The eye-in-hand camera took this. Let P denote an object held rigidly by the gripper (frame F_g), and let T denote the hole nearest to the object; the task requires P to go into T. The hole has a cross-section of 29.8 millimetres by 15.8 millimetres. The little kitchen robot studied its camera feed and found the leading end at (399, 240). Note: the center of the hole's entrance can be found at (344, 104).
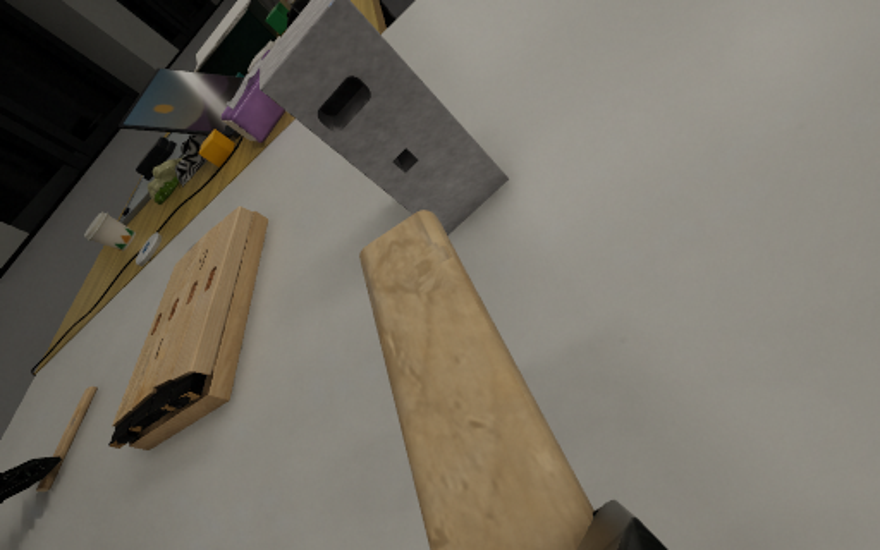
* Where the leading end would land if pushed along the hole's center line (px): (339, 91)
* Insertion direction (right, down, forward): [-0.29, -0.61, 0.73]
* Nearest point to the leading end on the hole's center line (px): (406, 257)

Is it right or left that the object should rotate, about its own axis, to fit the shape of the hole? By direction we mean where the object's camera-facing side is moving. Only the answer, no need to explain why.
Left

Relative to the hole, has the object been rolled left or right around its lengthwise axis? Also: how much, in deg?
Right, 12°
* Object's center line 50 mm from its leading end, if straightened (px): (457, 380)

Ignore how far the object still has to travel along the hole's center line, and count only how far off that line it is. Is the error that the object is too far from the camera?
No

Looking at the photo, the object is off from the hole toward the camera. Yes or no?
Yes

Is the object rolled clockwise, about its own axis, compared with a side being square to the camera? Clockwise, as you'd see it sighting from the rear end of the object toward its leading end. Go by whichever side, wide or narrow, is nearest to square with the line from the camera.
No
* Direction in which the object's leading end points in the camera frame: [-0.27, -0.60, 0.75]

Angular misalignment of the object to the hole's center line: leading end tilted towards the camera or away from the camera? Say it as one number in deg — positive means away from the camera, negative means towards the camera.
1
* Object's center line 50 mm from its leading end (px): (452, 379)
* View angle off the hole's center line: 19°
